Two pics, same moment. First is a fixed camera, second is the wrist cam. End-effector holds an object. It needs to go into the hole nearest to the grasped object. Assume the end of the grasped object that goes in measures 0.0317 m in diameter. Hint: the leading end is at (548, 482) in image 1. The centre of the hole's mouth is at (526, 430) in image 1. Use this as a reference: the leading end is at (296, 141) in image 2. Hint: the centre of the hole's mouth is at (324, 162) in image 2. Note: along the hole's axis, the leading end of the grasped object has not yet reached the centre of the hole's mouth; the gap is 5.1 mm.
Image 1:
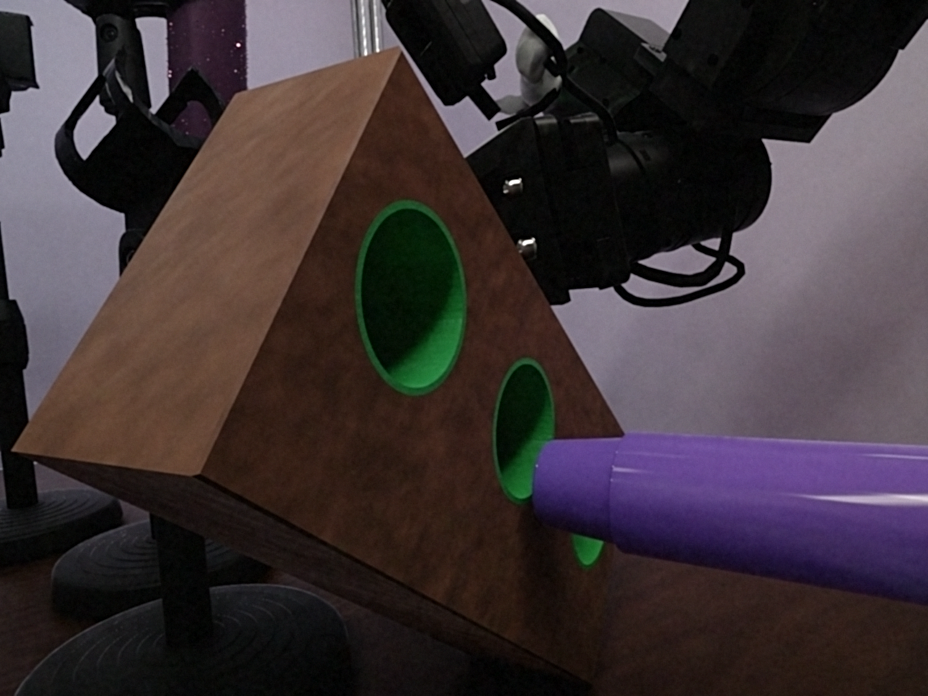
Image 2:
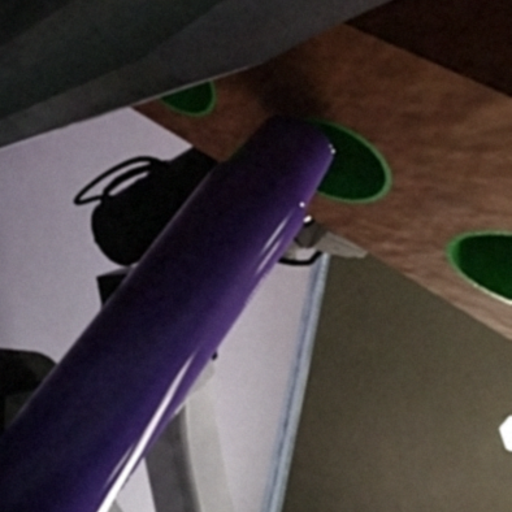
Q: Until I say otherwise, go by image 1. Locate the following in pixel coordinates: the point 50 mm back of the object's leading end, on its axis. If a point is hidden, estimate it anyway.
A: (739, 503)
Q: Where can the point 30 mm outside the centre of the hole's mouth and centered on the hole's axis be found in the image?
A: (632, 436)
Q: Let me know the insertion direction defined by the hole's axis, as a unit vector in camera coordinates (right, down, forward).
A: [-0.86, 0.01, 0.50]
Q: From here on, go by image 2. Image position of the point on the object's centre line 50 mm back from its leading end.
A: (205, 264)
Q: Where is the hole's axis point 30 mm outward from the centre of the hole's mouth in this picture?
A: (273, 230)
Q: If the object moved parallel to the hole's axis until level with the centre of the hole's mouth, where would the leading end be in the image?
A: (305, 129)
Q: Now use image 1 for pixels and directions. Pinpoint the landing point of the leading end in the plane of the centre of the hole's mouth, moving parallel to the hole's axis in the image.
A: (531, 481)
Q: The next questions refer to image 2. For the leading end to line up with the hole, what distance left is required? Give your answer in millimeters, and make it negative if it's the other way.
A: -11
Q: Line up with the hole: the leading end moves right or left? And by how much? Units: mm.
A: Right, 11 mm
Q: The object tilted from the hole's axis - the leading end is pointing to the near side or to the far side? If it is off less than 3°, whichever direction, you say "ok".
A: ok
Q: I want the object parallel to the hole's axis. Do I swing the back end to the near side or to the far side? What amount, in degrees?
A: Far side, 1°
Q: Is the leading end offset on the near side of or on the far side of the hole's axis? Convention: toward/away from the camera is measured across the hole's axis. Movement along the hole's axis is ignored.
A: Near side
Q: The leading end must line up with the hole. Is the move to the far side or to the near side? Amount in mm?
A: Far side, 10 mm
